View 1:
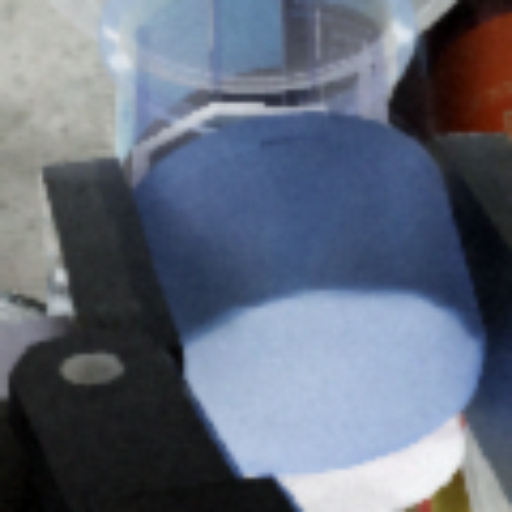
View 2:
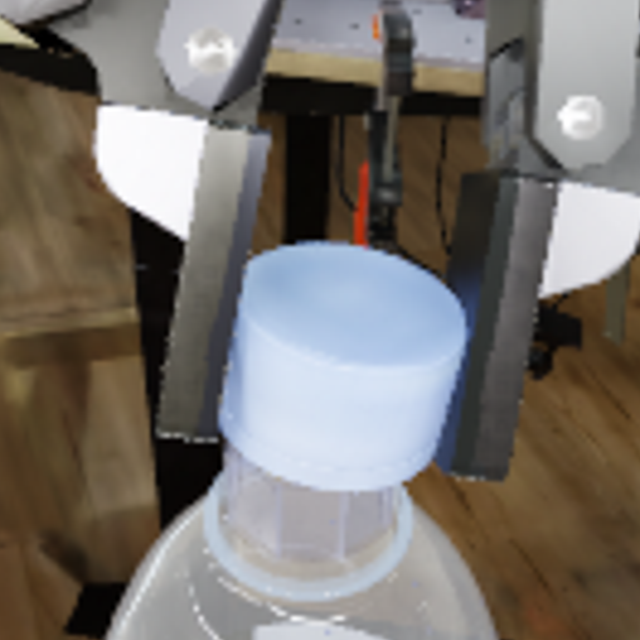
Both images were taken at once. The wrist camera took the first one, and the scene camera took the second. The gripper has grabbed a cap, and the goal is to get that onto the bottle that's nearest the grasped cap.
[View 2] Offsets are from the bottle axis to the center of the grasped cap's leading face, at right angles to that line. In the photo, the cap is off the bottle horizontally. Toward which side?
The right side

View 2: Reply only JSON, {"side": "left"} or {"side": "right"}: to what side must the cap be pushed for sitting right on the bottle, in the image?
{"side": "left"}

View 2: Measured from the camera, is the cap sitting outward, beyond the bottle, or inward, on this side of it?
Inward

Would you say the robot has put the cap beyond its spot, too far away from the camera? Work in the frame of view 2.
No

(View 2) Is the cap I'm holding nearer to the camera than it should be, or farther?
It's nearer than it should be.

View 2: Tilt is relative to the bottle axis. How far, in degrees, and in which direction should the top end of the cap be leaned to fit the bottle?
8° to the left

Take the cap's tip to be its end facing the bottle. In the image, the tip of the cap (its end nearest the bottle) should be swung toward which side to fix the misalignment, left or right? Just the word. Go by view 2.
right

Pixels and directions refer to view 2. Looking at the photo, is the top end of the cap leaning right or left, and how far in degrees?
Right, 8°

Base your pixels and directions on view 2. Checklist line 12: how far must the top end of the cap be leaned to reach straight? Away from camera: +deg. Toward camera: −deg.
-5°

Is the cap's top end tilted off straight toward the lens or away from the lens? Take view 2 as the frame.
Away from the lens, 5 degrees.

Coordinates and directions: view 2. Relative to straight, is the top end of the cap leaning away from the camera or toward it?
It leans 5 degrees away from the camera.
